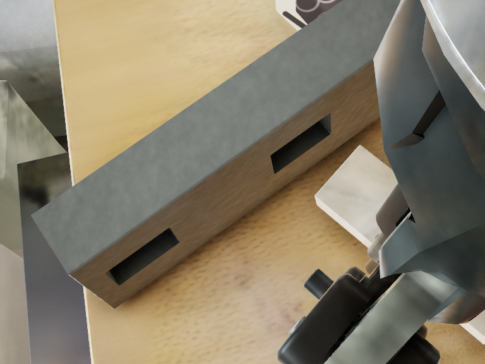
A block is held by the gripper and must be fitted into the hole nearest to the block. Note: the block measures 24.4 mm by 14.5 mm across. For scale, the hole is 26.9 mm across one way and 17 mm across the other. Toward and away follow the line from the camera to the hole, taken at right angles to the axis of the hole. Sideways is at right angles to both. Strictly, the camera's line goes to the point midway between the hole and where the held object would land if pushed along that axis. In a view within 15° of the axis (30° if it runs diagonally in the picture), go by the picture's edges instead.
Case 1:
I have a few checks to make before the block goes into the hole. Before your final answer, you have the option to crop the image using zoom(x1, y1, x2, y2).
zoom(230, 90, 410, 270)
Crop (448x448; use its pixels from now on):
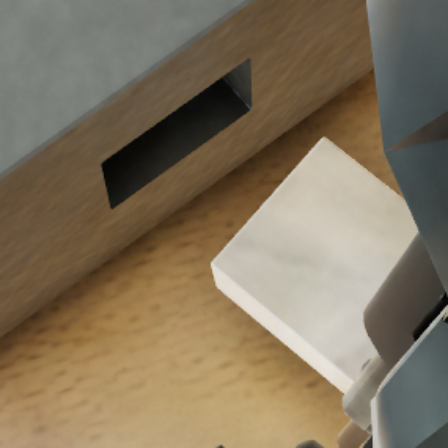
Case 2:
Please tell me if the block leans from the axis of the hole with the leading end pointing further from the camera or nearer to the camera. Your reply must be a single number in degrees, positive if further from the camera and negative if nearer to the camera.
-7
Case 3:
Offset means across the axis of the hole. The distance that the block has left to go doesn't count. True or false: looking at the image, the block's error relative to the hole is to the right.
True
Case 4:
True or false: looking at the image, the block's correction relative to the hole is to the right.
False
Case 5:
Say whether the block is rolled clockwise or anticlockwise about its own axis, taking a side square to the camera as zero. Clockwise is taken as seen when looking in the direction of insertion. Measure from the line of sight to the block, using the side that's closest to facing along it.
clockwise
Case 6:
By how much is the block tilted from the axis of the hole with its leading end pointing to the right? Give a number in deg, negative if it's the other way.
-10
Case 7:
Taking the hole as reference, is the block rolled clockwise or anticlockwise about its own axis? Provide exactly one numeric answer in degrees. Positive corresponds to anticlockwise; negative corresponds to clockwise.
+7
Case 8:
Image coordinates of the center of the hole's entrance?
[179, 135]
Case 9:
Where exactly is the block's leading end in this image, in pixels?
[268, 212]
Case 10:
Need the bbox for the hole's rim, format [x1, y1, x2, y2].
[100, 56, 252, 210]
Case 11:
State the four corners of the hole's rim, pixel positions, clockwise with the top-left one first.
[100, 163], [250, 56], [252, 109], [111, 210]
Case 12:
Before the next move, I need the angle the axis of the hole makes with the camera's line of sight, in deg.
68
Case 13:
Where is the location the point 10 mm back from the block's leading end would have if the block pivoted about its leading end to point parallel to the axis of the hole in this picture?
[312, 263]
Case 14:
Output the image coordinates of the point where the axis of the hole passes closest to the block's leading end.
[254, 222]
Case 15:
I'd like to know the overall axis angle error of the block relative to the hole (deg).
12
